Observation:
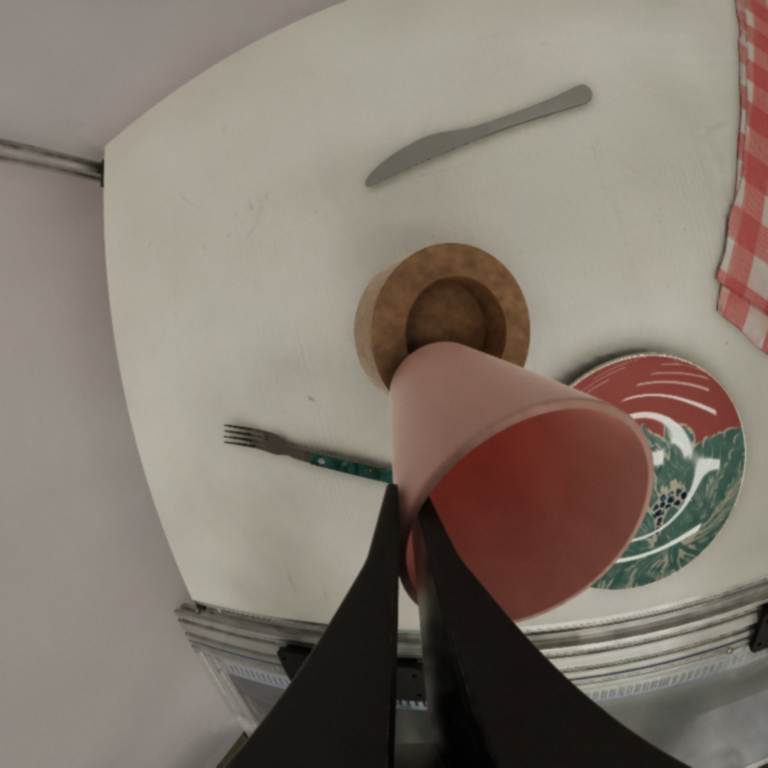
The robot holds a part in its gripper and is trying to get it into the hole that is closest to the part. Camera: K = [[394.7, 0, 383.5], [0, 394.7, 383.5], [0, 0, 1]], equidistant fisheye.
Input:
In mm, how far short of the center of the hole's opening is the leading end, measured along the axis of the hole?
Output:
7.5 mm

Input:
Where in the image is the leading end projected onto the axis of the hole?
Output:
(465, 334)

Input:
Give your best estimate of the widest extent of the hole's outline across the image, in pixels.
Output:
114

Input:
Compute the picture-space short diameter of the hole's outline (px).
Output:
100

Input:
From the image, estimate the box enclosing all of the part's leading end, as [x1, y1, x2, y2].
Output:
[389, 341, 490, 440]

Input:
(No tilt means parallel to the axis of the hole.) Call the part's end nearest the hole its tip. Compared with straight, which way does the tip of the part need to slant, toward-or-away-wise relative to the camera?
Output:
Toward the camera

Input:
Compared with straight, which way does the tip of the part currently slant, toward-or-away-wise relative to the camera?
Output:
Away from the camera

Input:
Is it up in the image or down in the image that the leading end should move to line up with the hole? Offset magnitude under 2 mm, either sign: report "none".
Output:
Up

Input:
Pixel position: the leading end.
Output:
(441, 392)

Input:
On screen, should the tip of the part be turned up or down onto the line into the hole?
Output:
down

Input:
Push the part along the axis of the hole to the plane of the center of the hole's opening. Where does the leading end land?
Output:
(436, 390)

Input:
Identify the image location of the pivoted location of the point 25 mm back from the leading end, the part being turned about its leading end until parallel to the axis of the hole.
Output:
(462, 401)

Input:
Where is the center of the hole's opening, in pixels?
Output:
(459, 333)

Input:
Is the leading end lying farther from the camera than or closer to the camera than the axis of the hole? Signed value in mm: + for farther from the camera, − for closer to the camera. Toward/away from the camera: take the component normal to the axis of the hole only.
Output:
-6.4

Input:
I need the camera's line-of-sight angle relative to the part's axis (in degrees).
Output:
25

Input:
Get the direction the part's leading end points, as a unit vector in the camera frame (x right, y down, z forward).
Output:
[-0.11, -0.32, 0.94]

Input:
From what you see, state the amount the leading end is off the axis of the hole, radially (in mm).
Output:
36.7
